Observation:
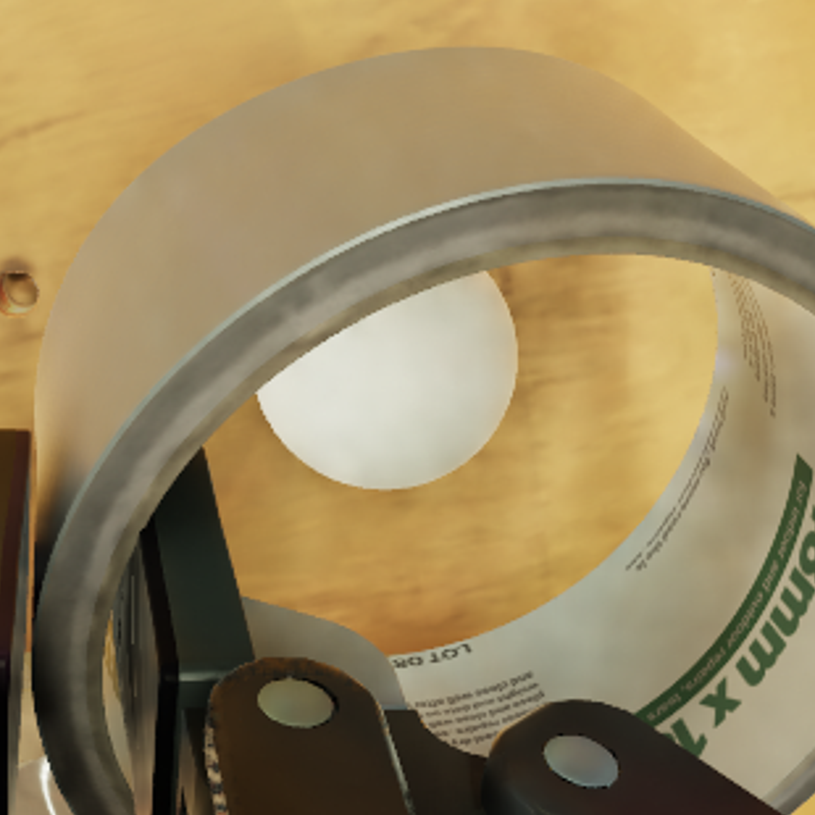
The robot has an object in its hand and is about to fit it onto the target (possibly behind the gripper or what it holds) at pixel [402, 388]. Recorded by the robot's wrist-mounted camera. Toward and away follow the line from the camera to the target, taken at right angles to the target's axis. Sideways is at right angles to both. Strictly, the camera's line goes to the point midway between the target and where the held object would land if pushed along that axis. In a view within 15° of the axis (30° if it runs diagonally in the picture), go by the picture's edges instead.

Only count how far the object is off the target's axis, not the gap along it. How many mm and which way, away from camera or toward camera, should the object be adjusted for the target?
2.8 mm away from the camera.
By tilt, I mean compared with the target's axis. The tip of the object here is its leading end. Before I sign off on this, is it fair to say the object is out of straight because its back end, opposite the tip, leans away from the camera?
Yes
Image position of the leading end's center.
x=419, y=409
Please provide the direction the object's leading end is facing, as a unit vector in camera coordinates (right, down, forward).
[-0.14, -0.56, 0.82]
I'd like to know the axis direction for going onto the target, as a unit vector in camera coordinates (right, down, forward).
[-0.03, -0.36, 0.93]
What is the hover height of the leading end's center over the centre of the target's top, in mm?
20.5 mm
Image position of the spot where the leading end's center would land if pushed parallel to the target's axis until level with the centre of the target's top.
x=395, y=369
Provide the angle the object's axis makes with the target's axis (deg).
15°
